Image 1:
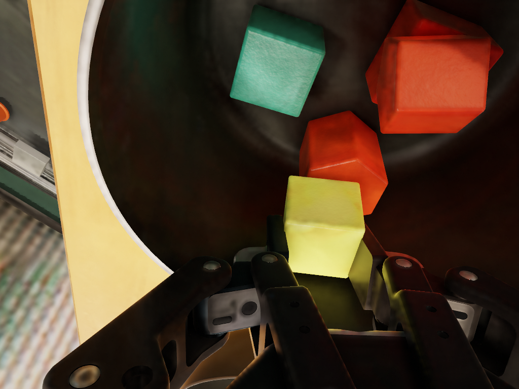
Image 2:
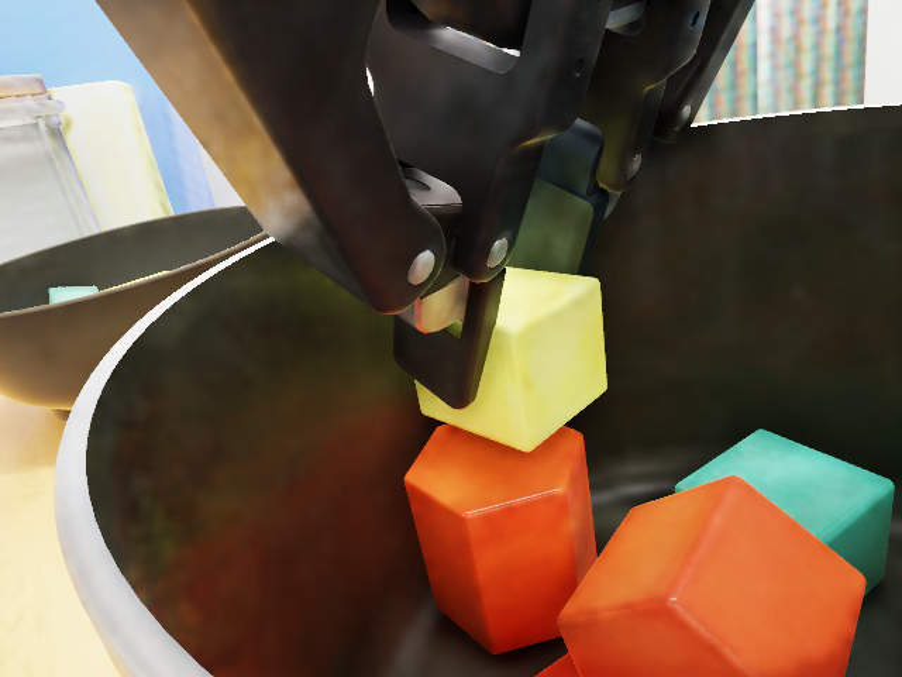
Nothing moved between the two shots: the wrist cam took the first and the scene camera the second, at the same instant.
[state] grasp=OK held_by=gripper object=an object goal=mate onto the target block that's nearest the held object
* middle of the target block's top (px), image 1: x=342, y=193
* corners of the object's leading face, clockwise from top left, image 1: x=289, y=173, x=359, y=181, x=344, y=231, x=282, y=224
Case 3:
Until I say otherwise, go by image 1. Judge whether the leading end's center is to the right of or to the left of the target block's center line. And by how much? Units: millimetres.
left, 11 mm
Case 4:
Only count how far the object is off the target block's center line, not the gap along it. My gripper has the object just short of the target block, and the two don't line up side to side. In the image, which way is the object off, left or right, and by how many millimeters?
Left, 11 mm
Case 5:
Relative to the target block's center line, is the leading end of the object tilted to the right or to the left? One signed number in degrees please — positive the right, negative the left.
1
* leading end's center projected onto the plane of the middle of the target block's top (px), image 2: x=517, y=427
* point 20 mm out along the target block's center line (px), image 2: x=480, y=376
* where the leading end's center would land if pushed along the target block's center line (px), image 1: x=318, y=194
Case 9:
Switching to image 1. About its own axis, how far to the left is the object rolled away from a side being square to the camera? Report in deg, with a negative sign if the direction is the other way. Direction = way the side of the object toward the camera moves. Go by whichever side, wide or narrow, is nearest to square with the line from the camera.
-9
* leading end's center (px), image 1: x=318, y=204
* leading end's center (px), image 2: x=513, y=403
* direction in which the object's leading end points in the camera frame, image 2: [0.15, 0.91, 0.39]
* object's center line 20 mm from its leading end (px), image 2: x=502, y=325
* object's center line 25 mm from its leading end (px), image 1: x=318, y=247
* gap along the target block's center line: 7 mm
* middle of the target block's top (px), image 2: x=494, y=453
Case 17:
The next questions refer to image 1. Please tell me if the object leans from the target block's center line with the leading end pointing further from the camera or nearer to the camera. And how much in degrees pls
further, 1°
